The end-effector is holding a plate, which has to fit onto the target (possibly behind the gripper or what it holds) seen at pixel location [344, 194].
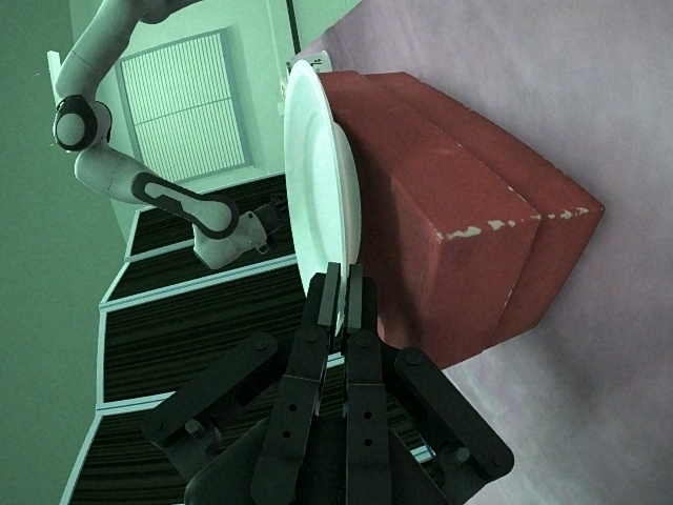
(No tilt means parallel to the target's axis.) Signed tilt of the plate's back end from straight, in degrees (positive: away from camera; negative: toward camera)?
-3°
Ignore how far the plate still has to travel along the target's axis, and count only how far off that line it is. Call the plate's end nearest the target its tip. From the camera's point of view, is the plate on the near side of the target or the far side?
The near side.
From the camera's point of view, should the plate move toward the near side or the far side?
Toward the far side.
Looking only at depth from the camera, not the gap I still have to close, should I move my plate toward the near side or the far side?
Toward the far side.
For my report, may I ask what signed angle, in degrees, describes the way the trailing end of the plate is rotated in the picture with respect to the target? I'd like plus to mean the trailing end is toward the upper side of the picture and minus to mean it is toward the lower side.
+7°
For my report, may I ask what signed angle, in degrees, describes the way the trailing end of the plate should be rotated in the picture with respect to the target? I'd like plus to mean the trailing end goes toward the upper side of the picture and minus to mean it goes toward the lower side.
-7°
